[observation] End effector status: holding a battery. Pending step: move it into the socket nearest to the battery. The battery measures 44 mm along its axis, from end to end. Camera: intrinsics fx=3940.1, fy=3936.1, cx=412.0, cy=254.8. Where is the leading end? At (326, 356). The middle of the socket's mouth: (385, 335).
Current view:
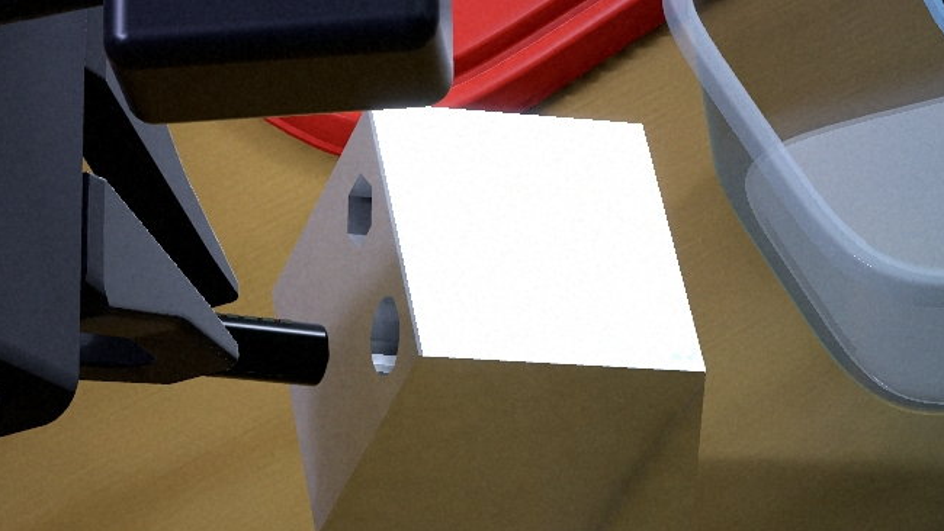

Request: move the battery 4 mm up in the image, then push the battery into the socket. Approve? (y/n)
No. Swing the battery's back end 2 degrees down in the image, pivoting on its leading end. Then make that move, and slide it straight in.
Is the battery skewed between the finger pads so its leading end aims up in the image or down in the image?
up
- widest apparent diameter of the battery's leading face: 61 px
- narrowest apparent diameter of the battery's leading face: 20 px
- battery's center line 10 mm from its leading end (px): (267, 350)
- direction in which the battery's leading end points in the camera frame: [0.93, 0.10, 0.35]
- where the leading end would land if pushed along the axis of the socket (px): (383, 359)
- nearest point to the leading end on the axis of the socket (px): (327, 332)
